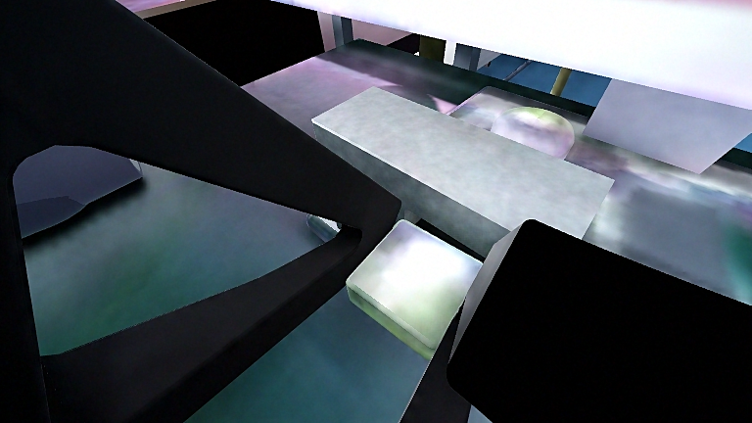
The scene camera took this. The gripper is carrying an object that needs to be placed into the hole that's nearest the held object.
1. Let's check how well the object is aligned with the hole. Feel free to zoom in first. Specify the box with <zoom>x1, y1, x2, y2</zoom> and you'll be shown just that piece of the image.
<zoom>320, 120, 530, 330</zoom>
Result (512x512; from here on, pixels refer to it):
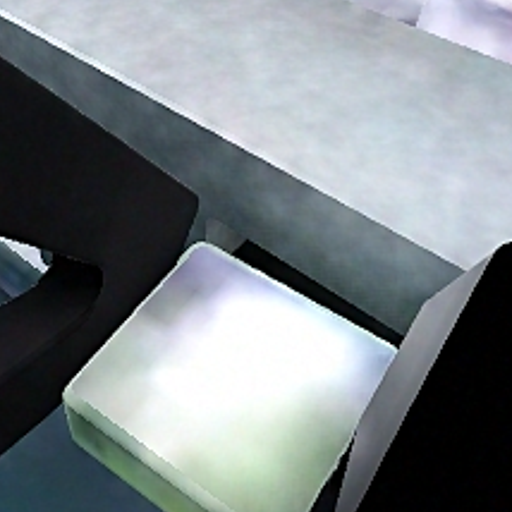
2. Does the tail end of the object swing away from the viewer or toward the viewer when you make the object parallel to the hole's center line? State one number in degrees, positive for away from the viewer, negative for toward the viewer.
+2
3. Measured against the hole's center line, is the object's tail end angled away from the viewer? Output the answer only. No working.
No
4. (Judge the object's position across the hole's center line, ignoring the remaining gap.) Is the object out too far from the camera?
No
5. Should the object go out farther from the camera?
Yes
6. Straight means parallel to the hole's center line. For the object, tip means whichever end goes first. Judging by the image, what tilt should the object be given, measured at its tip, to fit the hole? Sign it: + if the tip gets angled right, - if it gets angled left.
5°
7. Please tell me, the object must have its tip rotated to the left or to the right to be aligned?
To the right.
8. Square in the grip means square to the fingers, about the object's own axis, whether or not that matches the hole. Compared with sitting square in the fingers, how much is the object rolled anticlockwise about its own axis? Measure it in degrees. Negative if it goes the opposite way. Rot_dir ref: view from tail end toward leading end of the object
0
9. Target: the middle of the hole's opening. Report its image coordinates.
(303, 312)
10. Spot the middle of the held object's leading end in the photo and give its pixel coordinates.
(292, 313)
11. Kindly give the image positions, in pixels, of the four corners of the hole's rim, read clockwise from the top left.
(206, 213), (436, 356), (403, 417), (203, 280)
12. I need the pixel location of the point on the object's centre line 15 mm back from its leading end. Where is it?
(213, 418)
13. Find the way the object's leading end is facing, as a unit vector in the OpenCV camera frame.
[0.62, -0.60, 0.51]
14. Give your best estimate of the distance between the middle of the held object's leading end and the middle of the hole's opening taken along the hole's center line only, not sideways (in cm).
0.3
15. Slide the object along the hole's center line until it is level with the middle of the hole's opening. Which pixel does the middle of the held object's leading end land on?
(310, 292)
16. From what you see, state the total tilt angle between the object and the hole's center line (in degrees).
5
